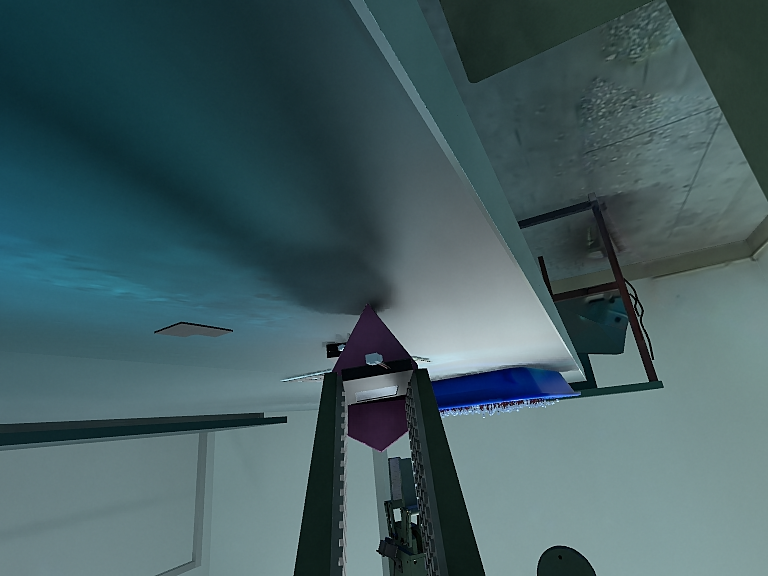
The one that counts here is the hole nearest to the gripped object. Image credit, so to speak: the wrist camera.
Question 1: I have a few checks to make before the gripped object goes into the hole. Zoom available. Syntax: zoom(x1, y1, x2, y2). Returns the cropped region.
zoom(310, 320, 420, 430)
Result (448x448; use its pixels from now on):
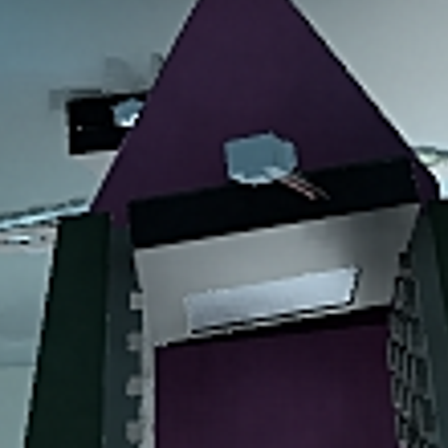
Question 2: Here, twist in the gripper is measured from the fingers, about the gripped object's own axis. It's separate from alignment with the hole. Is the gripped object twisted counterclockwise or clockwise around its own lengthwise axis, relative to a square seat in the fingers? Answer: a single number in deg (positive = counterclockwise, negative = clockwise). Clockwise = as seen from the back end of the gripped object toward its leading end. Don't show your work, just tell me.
+7
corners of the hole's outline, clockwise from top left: x=146, y=296, x=387, y=268, x=393, y=322, x=150, y=350
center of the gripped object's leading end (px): x=267, y=302
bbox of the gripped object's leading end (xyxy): [143, 260, 390, 345]
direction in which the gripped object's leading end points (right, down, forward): [-0.04, 0.52, 0.85]
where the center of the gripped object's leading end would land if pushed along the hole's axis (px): x=272, y=306
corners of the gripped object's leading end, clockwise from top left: x=143, y=301, x=380, y=260, x=390, y=303, x=149, y=345
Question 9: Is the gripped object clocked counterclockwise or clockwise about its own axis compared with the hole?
counterclockwise
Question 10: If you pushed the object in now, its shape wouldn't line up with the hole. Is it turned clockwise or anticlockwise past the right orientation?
It's turned anticlockwise past it.
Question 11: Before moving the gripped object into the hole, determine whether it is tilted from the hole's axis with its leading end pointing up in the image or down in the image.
down
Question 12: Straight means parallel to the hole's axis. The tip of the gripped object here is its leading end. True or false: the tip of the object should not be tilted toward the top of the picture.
False
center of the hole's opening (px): x=269, y=309
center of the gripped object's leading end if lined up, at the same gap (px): x=264, y=305
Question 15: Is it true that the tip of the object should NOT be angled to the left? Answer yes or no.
yes
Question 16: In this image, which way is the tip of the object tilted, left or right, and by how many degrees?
Left, 6 degrees
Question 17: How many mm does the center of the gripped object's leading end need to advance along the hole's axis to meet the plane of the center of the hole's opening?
Unclear from nearly end-on: about 0 to 16 mm. A look from the side would settle it.
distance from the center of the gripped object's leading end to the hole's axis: 0 mm
